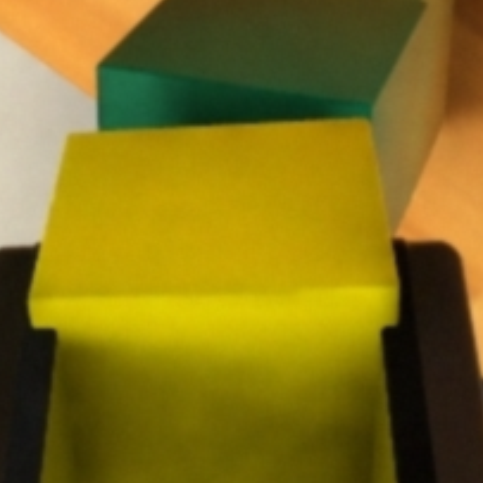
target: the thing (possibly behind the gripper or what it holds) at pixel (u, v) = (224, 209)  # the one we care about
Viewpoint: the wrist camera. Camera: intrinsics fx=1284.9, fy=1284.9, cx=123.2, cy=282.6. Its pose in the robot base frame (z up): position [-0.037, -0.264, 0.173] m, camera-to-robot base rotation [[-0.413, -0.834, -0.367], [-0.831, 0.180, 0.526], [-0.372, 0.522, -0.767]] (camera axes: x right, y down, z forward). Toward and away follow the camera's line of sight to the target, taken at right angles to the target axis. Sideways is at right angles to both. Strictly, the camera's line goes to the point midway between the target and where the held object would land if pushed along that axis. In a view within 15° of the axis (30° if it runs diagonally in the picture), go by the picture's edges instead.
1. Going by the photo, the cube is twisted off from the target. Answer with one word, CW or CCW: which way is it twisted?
CCW
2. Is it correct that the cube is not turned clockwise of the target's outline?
Yes
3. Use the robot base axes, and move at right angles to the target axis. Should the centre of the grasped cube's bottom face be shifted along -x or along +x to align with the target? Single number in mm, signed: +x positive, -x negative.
1.4
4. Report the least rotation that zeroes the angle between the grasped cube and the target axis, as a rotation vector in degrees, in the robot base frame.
[-16, 8, 0]
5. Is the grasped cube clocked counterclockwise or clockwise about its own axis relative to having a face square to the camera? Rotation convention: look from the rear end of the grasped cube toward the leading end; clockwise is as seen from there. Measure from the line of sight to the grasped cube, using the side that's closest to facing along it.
Counterclockwise
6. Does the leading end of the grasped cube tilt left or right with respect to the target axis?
Left
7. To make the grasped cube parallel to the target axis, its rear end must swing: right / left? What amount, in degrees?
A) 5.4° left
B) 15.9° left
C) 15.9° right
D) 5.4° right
B
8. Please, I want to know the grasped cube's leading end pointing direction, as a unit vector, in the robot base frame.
[0.13, 0.27, -0.95]
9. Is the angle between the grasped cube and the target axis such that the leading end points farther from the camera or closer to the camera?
Farther
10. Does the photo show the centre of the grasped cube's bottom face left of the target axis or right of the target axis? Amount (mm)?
Right, 2.4 mm
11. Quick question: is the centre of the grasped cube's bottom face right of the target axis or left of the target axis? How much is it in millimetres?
Right, 2.4 mm
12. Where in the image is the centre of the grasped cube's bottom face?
[222, 254]
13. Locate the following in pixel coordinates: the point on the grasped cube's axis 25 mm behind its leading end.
[220, 411]
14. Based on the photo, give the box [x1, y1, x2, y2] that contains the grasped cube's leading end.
[66, 116, 369, 372]
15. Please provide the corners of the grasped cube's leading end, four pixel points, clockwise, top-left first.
[66, 130], [369, 116], [364, 365], [96, 372]
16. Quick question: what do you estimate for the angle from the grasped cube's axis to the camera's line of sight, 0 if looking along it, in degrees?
32.7°
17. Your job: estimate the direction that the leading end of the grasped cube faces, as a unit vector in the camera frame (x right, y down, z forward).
[0.07, -0.56, 0.83]
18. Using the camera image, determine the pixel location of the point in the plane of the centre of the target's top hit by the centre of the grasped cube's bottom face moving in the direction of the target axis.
[246, 216]
